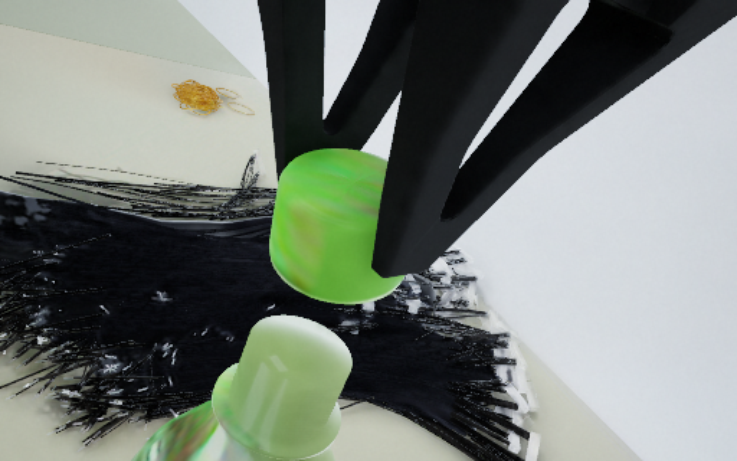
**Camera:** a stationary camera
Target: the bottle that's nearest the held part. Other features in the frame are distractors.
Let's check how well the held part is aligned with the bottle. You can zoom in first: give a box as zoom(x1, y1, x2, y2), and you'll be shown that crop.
zoom(170, 101, 530, 461)
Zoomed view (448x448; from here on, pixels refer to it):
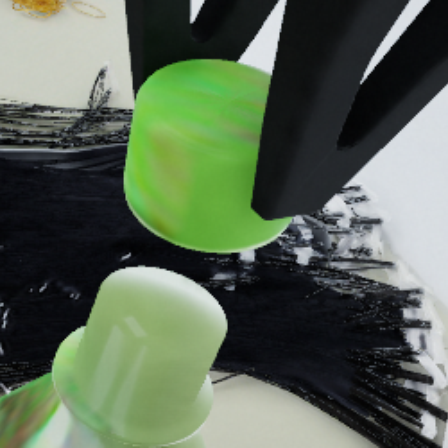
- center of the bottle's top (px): (164, 307)
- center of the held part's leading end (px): (210, 194)
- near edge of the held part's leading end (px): (190, 250)
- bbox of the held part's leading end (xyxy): [123, 143, 294, 253]
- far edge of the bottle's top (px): (178, 273)
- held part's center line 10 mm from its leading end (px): (218, 147)
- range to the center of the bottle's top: 14.7 cm
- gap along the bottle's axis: 2.29 cm
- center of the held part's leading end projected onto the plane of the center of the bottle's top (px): (168, 296)

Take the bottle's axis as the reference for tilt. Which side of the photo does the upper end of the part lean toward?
The left.

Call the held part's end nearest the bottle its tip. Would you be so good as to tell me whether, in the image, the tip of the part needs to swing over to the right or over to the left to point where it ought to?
It needs to swing 9° over to the left.

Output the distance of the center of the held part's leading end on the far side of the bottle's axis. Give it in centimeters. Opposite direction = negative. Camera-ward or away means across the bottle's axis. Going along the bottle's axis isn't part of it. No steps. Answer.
0.38

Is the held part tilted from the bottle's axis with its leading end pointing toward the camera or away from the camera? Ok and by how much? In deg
12° away

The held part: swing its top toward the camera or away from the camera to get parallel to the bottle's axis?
away
